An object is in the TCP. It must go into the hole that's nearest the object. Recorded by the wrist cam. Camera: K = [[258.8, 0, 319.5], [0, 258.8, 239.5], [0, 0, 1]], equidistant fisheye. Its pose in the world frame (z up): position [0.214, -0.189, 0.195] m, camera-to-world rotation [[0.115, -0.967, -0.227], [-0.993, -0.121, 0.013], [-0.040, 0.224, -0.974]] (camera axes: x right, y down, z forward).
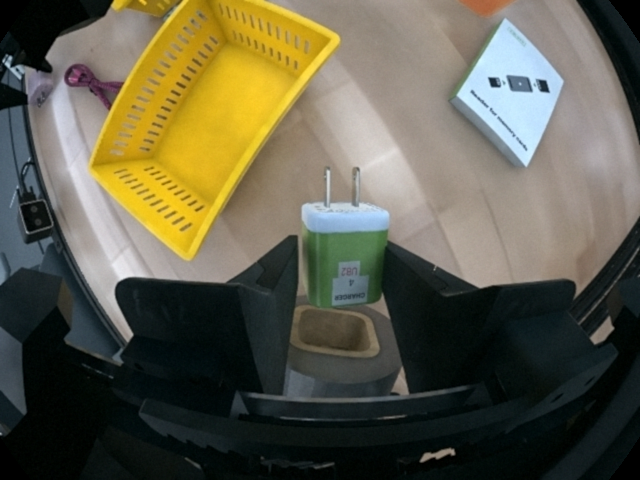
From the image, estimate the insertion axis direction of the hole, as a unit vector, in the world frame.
[-1.00, 0.05, 0.00]
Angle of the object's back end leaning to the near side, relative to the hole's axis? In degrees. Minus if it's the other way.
4
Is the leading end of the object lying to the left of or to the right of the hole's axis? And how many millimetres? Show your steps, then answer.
Leading end at x=340, y=291, hole at x=333, y=328
Gap along the axis ≈ 20.6 mm
Pushed straight in, it lands at x=332, y=328
Its miss has a component of 1.4 px left
Scale that way ≈ 2.02 px/mm
Offset = 1.4 / 2.02 = 0.7 mm
So: 0.7 mm left
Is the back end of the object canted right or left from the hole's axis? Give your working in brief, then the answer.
Leading end at x=340, y=291
50 mm back along its center line: x=343, y=181
If it were straight, that would be at x=361, y=183
The difference has a component of 17.6 px left
At about 2.4 px/mm, that's 17.6 / 2.4 = 7.3 mm
Its back end leans asin(7.3 / 50) = 8° that way, so its leading end points right
So: Left
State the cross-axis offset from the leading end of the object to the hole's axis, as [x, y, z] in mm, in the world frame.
[0.0, -0.7, -0.3]
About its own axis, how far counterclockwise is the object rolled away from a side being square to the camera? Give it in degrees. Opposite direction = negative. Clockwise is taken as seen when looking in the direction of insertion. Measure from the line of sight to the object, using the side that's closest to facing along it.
16
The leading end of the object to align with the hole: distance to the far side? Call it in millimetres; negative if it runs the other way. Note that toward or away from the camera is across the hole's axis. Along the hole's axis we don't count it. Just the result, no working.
0.4
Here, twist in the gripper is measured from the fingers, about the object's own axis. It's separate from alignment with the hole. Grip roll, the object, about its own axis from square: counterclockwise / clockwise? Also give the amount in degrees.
12 deg counterclockwise
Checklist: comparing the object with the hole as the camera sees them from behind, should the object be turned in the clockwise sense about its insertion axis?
Yes
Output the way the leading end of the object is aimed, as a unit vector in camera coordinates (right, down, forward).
[0.00, 0.96, 0.28]
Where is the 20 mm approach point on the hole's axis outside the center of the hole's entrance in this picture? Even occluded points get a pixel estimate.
x=341, y=292
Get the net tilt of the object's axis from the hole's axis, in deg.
10
